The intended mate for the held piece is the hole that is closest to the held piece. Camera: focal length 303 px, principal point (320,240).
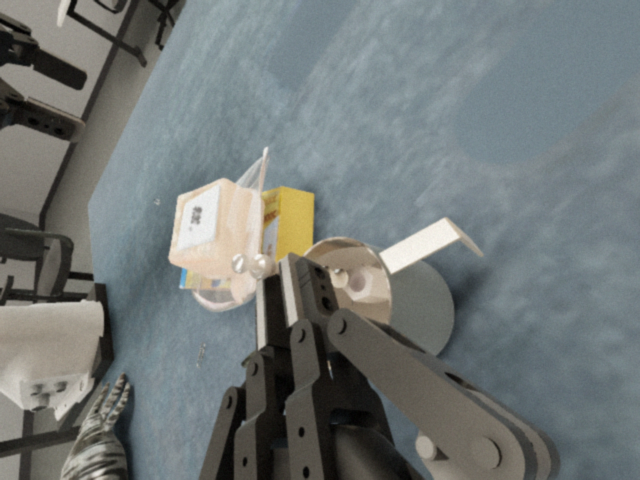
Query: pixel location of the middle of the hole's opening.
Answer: (357,282)
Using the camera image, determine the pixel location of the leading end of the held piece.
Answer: (341,278)
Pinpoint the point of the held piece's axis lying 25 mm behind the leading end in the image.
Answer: (316,274)
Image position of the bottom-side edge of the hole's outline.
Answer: (355,292)
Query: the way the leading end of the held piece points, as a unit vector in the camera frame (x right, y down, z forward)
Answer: [0.61, 0.18, 0.77]
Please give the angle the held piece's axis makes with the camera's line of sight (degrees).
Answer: 34
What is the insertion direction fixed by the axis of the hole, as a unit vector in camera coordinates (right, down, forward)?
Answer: [0.62, 0.21, 0.75]
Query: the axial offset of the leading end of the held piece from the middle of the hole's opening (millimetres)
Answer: 13
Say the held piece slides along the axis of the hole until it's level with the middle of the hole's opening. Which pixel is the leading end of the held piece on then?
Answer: (352,280)
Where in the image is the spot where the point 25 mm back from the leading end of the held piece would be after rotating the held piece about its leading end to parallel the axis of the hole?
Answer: (315,273)
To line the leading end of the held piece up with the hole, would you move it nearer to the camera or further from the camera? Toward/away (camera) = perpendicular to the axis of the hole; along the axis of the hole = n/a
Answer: Nearer
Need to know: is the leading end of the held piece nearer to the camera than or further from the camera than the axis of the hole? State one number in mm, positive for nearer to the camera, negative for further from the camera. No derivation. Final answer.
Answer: -4
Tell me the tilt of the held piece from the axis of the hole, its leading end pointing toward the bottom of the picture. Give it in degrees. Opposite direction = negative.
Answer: -1
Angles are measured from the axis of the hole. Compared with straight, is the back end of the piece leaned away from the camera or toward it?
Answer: Toward the camera
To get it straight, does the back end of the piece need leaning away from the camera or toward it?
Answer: Away from the camera
